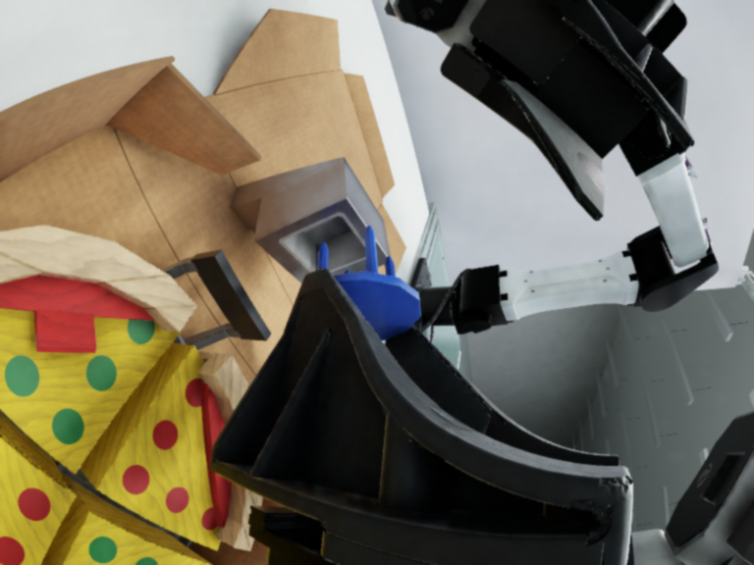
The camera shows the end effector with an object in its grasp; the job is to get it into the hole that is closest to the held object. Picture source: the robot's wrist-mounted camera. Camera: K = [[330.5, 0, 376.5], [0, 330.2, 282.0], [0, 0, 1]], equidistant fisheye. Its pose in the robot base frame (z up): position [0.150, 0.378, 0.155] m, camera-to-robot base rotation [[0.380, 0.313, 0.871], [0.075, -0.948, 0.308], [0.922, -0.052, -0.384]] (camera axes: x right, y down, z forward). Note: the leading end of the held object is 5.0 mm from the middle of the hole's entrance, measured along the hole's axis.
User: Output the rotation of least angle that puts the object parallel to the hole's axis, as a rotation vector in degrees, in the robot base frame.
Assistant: [-2, 1, 1]
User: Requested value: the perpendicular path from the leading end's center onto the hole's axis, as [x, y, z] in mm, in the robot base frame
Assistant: [-4.5, -3.3, -14.0]
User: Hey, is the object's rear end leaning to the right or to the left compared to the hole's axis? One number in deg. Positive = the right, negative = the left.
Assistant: -3
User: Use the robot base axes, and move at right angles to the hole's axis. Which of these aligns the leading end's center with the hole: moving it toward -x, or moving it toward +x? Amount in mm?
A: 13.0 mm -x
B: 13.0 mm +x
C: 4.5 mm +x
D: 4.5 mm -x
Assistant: D
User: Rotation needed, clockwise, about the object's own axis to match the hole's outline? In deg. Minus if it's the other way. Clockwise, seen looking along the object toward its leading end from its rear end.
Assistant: 0
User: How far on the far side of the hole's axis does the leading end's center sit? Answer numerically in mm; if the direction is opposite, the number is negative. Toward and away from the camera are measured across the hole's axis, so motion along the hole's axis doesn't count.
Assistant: -2.3
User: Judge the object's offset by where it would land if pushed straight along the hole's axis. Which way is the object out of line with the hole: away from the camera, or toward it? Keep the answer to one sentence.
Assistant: It is out of line toward the camera.
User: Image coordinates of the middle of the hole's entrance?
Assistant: [327, 248]
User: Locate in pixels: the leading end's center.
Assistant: [357, 250]
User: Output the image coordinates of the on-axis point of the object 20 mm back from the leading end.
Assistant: [358, 283]
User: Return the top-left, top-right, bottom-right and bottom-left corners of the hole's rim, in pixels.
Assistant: [281, 241], [340, 214], [370, 254], [317, 275]
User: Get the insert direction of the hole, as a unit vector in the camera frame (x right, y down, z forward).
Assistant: [-0.11, -0.81, 0.58]
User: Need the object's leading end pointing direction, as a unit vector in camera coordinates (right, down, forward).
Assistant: [-0.06, -0.81, 0.59]
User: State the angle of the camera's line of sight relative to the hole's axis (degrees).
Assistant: 48
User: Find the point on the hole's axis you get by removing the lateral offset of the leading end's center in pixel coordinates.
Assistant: [327, 255]
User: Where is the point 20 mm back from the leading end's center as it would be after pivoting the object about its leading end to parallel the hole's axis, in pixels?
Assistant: [360, 283]
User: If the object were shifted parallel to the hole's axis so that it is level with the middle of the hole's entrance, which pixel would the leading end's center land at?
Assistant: [356, 243]
